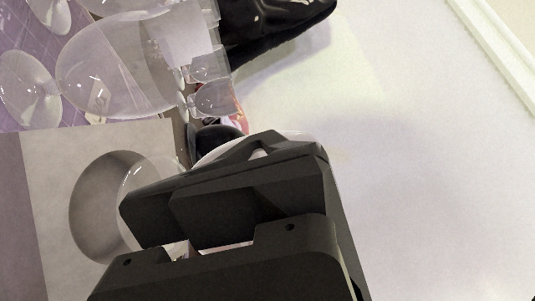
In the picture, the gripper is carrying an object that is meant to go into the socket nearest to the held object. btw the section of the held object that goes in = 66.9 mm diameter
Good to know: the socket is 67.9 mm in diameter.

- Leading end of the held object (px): (160, 205)
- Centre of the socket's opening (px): (123, 206)
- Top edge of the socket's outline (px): (131, 150)
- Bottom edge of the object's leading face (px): (155, 259)
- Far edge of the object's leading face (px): (195, 208)
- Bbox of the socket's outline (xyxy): [68, 150, 165, 265]
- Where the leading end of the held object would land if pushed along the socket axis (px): (152, 205)
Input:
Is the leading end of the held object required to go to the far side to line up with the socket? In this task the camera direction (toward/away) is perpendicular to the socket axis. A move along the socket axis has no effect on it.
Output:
No
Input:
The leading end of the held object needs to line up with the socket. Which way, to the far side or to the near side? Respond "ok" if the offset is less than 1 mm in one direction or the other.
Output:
Near side
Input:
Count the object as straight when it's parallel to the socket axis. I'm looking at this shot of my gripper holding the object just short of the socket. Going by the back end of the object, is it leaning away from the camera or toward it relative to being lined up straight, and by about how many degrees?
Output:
Toward the camera, 2°
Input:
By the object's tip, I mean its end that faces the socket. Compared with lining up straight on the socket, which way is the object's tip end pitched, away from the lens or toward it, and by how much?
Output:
Away from the lens, 2°
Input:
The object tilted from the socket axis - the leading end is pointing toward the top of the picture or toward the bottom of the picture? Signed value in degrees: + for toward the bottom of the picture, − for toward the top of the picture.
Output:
3
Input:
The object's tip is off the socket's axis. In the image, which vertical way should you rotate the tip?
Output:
Up
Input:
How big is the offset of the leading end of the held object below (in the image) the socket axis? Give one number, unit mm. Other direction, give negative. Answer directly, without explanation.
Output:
-2.0
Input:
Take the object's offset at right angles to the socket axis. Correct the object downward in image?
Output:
Yes
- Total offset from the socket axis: 22.9 mm
